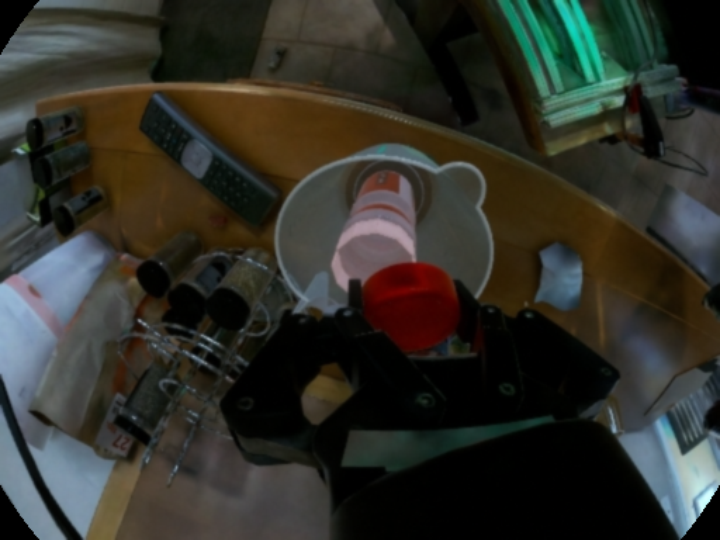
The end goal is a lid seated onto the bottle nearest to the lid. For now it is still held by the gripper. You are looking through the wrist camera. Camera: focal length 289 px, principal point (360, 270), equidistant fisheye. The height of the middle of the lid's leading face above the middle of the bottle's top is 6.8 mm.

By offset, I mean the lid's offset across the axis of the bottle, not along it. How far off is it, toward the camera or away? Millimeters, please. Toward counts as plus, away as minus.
-13.0 mm
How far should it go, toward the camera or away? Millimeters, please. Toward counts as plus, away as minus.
+13.0 mm
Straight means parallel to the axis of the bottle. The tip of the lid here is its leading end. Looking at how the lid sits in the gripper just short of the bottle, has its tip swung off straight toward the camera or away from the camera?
Its tip has swung 8.8° toward the camera.
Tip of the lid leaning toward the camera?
Yes
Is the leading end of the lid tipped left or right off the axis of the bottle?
Left
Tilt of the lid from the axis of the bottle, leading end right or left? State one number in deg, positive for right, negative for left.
-6.4
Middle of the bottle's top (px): (373, 269)
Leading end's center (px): (407, 298)
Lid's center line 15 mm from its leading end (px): (410, 319)
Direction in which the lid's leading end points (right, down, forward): [0.01, -0.68, 0.73]
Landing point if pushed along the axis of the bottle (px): (407, 290)
